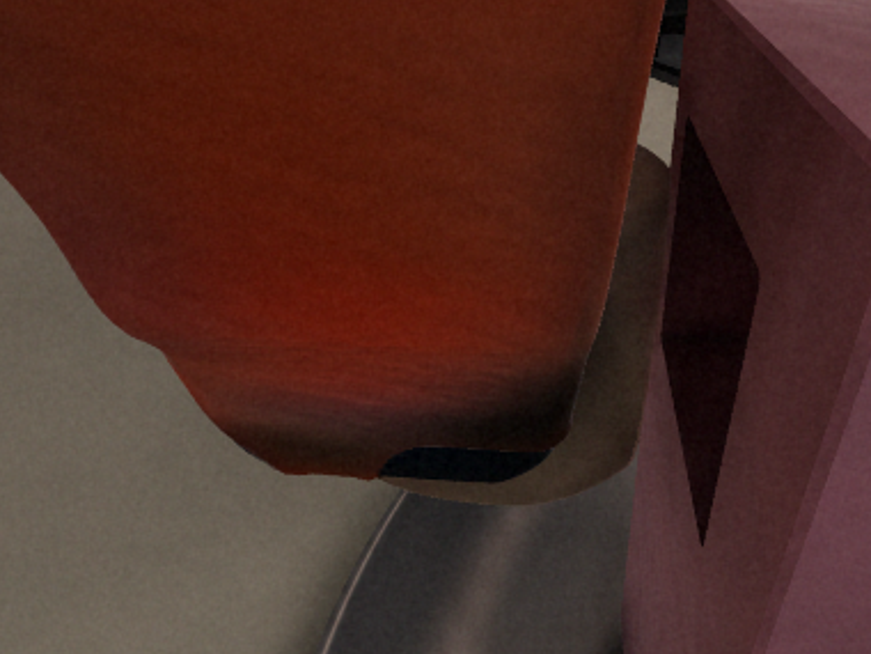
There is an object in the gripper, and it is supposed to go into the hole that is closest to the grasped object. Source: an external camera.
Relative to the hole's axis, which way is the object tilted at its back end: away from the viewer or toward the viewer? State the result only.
Away
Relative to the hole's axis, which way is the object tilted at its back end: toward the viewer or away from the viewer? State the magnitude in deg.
Away, 6 deg
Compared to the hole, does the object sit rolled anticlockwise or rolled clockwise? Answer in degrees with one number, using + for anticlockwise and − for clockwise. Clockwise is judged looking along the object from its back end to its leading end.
+1
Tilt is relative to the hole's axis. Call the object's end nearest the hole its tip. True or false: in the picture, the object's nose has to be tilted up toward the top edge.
True
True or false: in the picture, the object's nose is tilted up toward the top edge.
False
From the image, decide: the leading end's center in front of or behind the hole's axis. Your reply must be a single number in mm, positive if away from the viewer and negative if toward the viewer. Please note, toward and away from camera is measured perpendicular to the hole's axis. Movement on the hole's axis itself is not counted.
+0.1
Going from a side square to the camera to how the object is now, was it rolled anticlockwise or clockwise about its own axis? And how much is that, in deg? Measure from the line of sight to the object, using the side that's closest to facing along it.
Clockwise, 35 deg
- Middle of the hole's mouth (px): [694, 316]
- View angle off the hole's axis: 78 deg
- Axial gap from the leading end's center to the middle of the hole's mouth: 4.0 mm
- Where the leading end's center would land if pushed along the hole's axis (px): [693, 313]
